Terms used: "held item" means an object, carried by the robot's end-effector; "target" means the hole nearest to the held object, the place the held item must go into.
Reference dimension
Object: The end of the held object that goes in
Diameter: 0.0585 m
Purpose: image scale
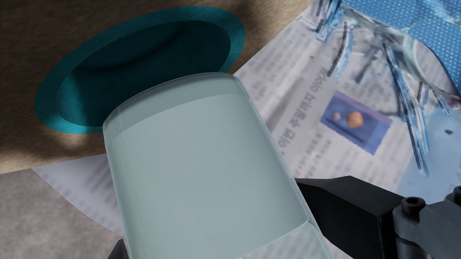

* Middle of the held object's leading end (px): (173, 104)
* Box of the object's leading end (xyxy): [101, 69, 239, 133]
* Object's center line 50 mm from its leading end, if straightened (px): (234, 229)

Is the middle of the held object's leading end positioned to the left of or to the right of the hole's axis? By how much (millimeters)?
Right, 3.9 mm

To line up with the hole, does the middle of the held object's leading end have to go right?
No

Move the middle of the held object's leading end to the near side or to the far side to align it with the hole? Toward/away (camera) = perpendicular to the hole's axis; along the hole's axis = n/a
Near side
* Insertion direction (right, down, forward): [-0.45, -0.86, 0.23]
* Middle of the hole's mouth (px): (150, 81)
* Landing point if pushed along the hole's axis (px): (164, 85)

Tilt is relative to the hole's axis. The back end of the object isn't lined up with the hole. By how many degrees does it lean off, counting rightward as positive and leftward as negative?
-5°

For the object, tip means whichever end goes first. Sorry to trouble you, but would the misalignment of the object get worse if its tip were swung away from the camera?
No

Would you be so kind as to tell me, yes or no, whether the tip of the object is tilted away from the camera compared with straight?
No

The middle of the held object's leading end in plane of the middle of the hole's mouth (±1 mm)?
No
